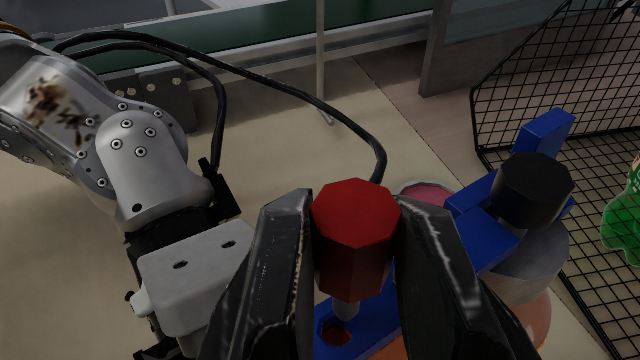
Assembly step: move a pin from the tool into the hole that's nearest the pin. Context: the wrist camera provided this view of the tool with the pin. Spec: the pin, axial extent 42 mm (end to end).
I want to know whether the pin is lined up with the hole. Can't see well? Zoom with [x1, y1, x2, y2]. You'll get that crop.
[270, 220, 410, 360]
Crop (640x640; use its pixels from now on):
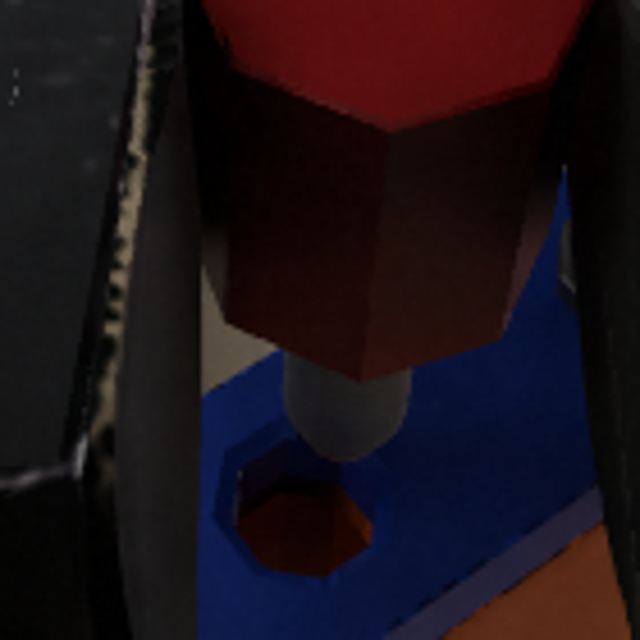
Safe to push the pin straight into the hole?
Not yet. Move the pin 2 mm left and 2 mm to the near side. Then push it straight in.
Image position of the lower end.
(341, 430)
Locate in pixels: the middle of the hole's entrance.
(304, 498)
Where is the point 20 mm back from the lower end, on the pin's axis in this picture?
(362, 236)
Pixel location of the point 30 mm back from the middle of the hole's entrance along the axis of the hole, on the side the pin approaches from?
(323, 201)
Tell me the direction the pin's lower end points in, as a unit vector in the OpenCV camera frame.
[-0.01, 0.70, 0.72]
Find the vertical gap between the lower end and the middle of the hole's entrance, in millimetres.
5 mm
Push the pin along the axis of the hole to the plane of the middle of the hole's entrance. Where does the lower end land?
(338, 469)
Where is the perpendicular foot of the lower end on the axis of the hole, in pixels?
(307, 460)
